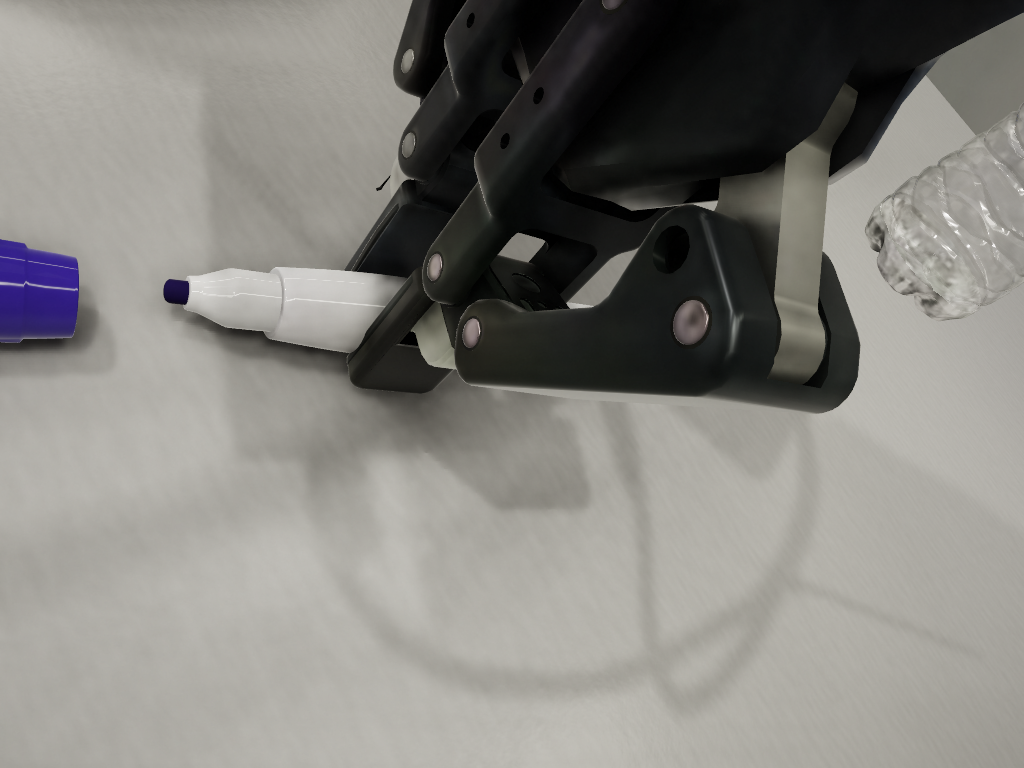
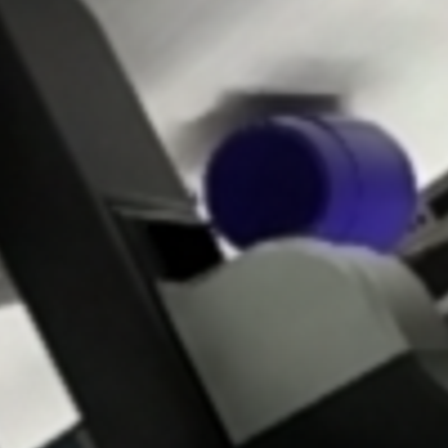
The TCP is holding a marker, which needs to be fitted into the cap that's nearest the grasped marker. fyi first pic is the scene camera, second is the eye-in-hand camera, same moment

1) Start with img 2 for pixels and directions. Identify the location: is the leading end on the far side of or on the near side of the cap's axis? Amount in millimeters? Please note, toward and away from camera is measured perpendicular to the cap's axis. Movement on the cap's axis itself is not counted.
2.8 mm to the far side

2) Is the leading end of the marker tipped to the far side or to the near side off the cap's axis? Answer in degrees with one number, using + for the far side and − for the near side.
+1

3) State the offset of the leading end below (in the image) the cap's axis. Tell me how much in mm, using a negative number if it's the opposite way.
+2.0

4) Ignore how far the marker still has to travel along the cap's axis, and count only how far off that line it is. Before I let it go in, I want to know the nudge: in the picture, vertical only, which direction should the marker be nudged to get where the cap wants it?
Up
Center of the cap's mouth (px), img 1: (73, 297)
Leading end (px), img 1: (161, 289)
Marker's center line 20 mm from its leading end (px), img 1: (265, 302)
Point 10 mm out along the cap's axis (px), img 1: (134, 302)
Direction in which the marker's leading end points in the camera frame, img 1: [-0.82, -0.06, -0.57]
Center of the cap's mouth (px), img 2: (265, 190)
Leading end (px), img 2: (186, 207)
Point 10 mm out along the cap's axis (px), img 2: (232, 188)
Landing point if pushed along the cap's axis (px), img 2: (239, 208)
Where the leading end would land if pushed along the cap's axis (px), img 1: (73, 281)
